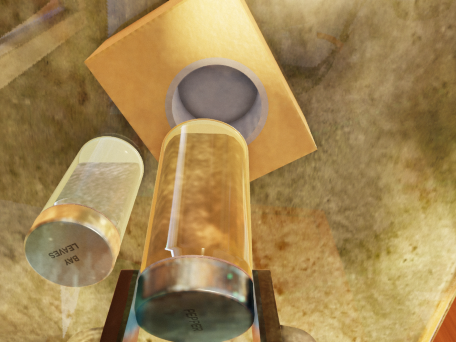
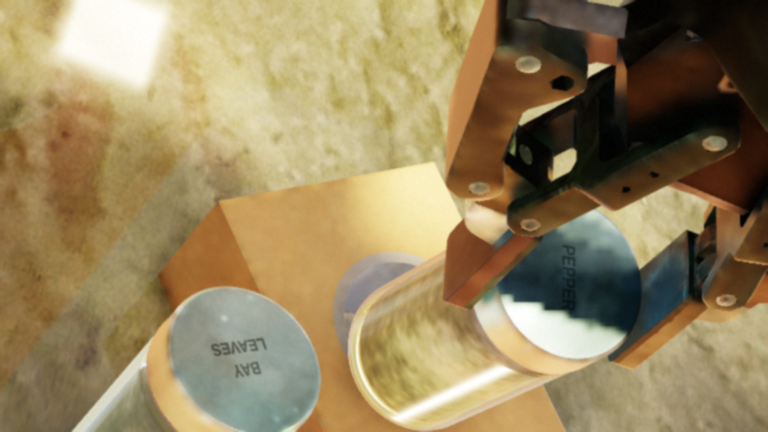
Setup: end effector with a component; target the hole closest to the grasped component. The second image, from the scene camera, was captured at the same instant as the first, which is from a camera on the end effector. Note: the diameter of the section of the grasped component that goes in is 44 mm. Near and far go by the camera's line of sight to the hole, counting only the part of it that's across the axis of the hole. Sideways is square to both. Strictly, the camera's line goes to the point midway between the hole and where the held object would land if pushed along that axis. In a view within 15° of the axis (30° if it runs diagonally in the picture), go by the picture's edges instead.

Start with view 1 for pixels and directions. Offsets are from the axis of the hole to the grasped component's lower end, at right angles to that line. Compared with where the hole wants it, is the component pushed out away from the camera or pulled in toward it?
Pushed out
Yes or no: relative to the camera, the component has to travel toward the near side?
Yes
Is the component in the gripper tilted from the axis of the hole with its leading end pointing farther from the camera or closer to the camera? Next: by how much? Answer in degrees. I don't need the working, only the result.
Closer, 15 deg
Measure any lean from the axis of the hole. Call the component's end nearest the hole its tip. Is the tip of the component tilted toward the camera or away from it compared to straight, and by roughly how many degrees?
Toward the camera, 15°
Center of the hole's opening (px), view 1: (216, 108)
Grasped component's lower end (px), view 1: (205, 149)
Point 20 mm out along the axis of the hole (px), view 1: (215, 124)
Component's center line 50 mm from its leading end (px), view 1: (200, 228)
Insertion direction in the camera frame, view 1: [0.00, -0.50, 0.87]
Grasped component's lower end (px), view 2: (414, 356)
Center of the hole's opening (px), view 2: (414, 331)
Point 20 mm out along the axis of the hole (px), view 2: (446, 299)
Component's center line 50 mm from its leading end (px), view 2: (494, 316)
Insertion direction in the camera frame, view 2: [-0.46, 0.50, 0.74]
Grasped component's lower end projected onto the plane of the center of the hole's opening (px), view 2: (394, 376)
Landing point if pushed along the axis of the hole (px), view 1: (206, 139)
